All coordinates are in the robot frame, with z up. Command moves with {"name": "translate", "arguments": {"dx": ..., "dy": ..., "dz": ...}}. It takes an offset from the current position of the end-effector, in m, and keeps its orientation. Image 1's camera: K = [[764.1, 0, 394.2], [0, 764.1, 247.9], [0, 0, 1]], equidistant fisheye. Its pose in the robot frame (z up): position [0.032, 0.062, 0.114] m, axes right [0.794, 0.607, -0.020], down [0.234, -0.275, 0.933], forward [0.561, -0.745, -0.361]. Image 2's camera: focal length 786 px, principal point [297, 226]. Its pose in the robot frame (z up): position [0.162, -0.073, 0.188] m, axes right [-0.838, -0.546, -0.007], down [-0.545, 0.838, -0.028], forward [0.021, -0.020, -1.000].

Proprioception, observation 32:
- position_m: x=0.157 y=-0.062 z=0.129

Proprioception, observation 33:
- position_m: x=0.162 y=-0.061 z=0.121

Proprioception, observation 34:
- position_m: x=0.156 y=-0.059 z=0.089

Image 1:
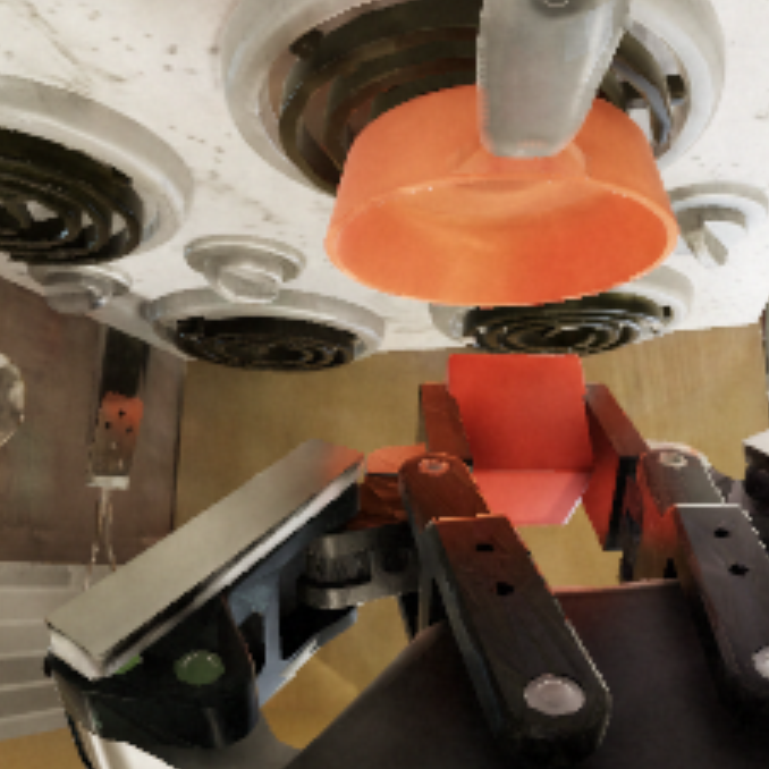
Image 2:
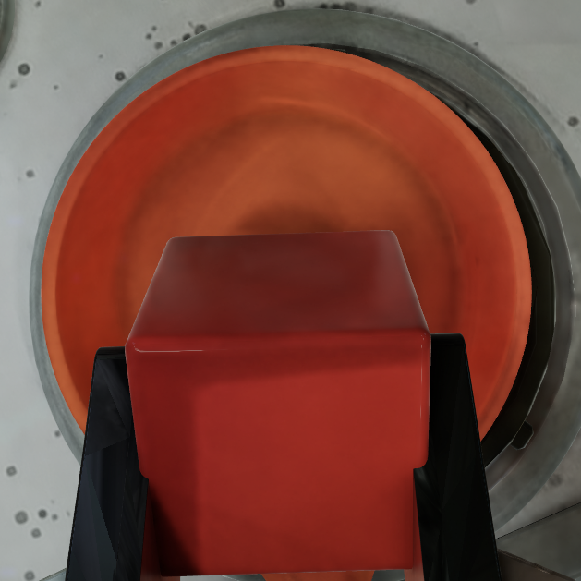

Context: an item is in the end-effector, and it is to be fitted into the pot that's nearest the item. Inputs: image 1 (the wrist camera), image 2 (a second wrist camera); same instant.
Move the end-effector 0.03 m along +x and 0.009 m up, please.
{"name": "translate", "arguments": {"dx": 0.030, "dy": 0.000, "dz": 0.009}}

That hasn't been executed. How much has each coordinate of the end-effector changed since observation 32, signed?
x=-0.001 y=0.003 z=-0.040

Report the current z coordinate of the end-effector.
0.089
